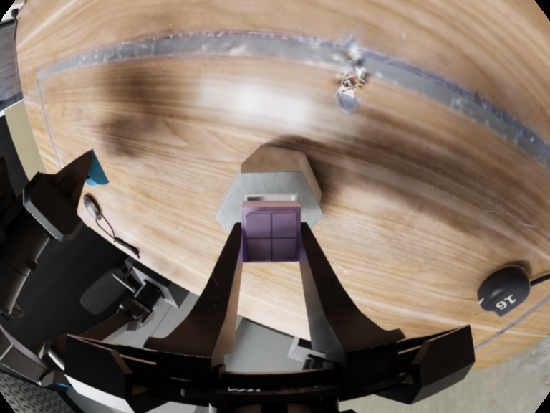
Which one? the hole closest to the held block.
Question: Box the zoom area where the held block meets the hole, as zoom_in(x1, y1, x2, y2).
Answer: zoom_in(160, 130, 320, 290)
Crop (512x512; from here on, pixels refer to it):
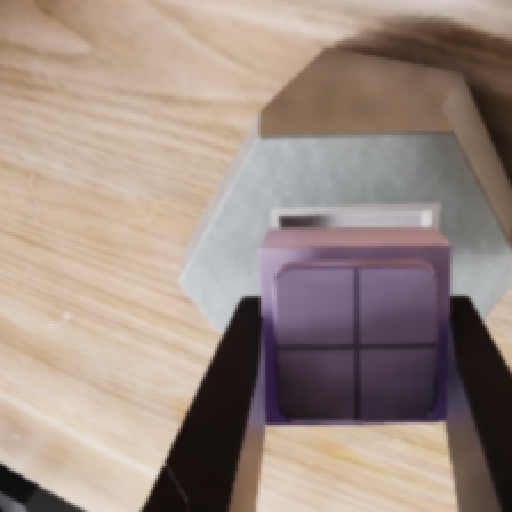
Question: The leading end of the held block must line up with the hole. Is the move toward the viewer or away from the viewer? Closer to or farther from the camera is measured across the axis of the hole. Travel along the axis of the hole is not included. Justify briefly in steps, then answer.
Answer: Leading end at [352, 308], hole at [354, 277]
Gap along the axis ≈ 28.0 mm
Pushed straight in, it lands at [340, 234]
Its miss has a component of 44.6 px toward the viewer
Scale that way ≈ 3.69 px/mm
Offset = 44.6 / 3.69 = 12.1 mm
=> away
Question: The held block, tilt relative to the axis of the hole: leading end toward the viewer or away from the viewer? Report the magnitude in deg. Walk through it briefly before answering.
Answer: If it were straight, the held block would be seen about 37° from end-on
It's seen about 15° from end-on
Its back end leans 37 - 15 = 22° toward the viewer, so its leading end points away from the viewer
=> 22 degrees away
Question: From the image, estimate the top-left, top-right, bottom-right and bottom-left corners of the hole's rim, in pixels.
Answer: [278, 215], [431, 210], [421, 331], [284, 338]
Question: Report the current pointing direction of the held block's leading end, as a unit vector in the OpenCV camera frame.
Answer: [-0.05, -0.18, 0.98]
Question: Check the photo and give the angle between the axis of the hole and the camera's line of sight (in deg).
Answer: 34
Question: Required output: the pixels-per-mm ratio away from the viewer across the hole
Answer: 3.5
